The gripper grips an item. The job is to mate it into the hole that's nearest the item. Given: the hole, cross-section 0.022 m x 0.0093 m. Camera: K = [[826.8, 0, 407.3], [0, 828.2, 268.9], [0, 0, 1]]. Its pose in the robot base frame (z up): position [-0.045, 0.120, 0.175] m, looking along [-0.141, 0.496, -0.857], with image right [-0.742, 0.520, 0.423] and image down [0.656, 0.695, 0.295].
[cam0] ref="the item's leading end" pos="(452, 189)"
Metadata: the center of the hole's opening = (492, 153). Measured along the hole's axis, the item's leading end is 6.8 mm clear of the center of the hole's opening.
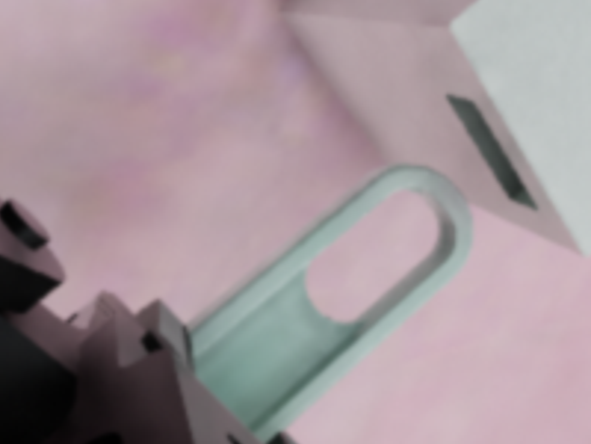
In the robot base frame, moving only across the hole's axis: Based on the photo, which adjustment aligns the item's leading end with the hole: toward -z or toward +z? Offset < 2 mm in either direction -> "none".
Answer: +z

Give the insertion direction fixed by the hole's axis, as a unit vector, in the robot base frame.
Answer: [-1.00, 0.00, 0.00]

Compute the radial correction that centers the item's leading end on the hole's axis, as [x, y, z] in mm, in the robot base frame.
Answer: [0.0, -3.3, 6.0]

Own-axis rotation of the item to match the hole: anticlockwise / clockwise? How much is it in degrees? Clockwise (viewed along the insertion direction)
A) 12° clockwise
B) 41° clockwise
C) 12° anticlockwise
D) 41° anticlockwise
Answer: A

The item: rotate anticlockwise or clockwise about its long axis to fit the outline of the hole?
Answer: clockwise

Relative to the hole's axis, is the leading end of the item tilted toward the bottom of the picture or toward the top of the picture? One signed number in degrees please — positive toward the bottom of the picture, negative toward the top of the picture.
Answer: 0

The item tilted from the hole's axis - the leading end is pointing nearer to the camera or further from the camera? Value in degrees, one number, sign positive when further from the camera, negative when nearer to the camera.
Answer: -1

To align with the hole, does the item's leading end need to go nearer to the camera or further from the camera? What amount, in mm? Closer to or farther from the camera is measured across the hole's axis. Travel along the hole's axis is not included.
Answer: 6.9 mm nearer

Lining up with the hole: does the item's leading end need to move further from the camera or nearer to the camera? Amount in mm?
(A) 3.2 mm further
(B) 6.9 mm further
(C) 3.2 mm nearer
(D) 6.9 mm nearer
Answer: D

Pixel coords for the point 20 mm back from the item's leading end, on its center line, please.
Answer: (359, 269)

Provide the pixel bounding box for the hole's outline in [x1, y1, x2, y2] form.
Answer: [443, 93, 540, 212]

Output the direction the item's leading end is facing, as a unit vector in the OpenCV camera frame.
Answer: [0.75, -0.65, 0.12]

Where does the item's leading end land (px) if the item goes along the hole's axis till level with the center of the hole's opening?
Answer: (483, 162)
